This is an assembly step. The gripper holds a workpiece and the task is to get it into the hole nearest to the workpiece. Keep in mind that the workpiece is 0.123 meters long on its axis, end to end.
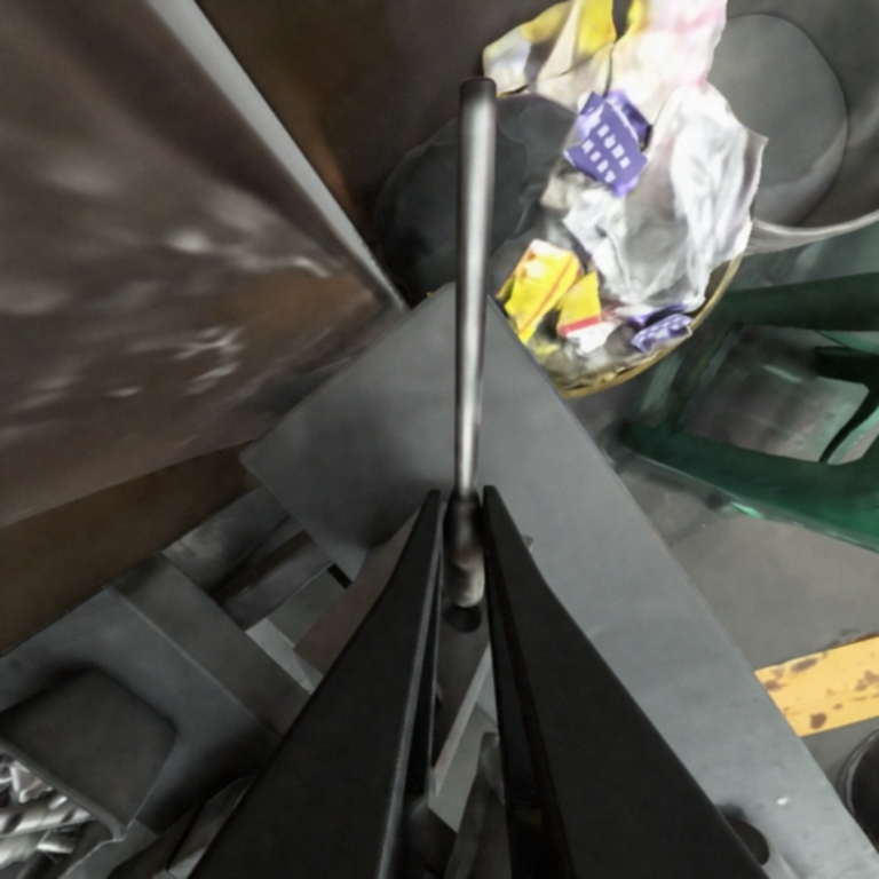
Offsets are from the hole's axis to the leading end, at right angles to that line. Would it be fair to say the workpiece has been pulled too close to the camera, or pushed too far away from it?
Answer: pushed
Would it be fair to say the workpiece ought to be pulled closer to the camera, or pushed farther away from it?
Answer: pulled
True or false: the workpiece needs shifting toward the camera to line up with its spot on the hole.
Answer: True
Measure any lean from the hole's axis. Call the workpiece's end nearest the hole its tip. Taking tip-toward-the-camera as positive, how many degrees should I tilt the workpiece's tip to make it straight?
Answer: 3 degrees
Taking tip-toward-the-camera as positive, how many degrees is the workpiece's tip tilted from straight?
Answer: -3 degrees
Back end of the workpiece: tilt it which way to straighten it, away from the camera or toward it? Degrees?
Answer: Away from the camera, 3°
